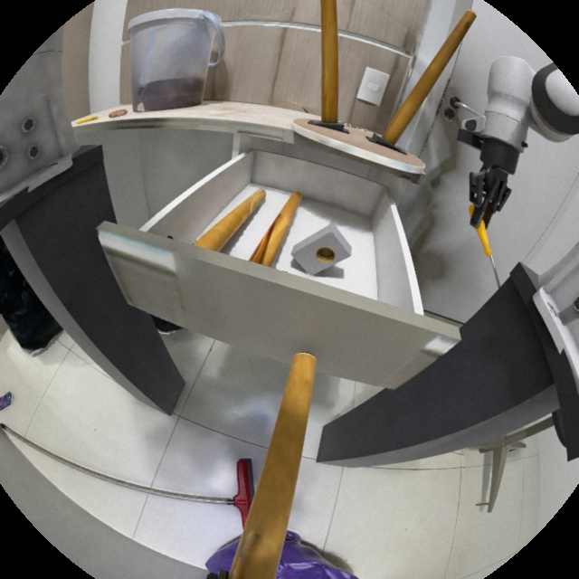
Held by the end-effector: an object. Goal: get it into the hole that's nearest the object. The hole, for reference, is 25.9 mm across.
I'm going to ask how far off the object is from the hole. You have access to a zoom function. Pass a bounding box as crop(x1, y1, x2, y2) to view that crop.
crop(190, 220, 460, 490)
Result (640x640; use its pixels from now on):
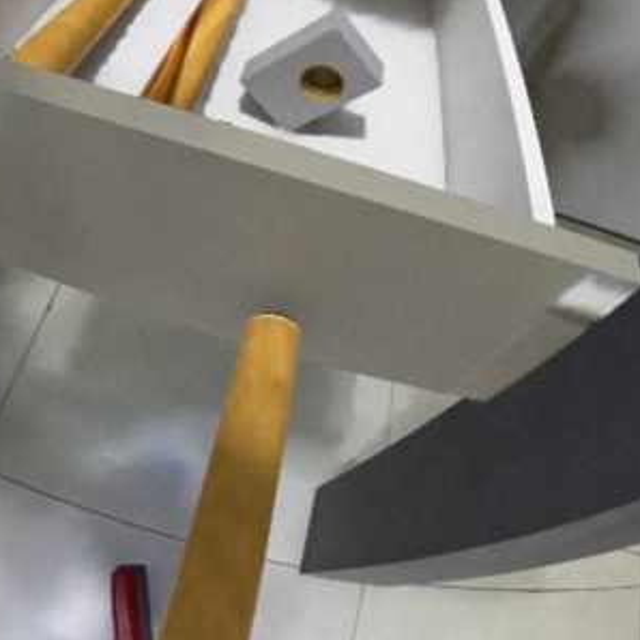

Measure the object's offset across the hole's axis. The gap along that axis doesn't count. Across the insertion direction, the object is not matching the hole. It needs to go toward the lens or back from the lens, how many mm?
Toward the lens, 12.7 mm.

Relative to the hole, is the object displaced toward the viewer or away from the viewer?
Away from the viewer

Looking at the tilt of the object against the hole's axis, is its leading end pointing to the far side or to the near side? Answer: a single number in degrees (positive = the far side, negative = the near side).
6

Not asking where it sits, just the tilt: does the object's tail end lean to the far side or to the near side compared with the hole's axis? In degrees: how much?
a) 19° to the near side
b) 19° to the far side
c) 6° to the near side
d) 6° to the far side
c

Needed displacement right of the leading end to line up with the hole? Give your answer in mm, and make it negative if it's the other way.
0.2
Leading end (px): (274,320)
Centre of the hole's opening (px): (321,84)
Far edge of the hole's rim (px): (318,101)
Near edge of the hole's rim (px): (324,66)
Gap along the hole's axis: 148.7 mm
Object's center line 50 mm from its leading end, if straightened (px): (250,430)
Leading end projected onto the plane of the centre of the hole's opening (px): (318,100)
